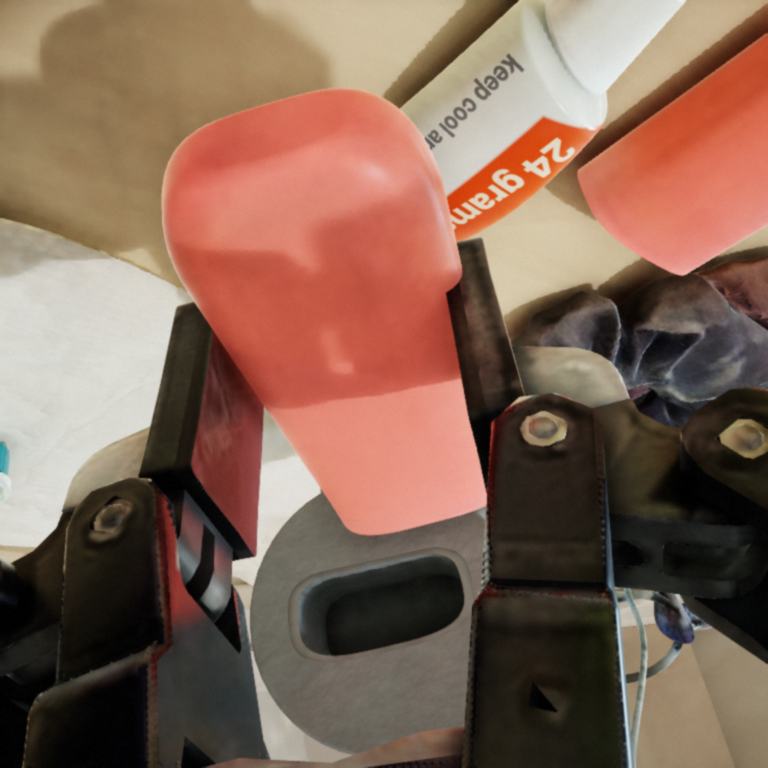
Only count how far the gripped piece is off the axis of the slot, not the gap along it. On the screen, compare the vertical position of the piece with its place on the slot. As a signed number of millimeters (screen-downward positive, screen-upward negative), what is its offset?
-24 mm

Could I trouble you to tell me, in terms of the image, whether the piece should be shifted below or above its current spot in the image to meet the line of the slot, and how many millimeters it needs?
Below, 24 mm

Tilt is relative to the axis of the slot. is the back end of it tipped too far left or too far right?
left

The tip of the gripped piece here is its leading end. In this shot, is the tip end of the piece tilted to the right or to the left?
It's tilted to the right.

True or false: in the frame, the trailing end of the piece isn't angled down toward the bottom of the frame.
True

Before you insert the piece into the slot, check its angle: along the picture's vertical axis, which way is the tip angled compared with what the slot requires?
Down

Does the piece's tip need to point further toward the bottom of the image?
No

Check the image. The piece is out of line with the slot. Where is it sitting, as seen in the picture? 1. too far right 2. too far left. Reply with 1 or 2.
1

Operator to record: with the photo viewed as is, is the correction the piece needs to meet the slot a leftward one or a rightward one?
Leftward
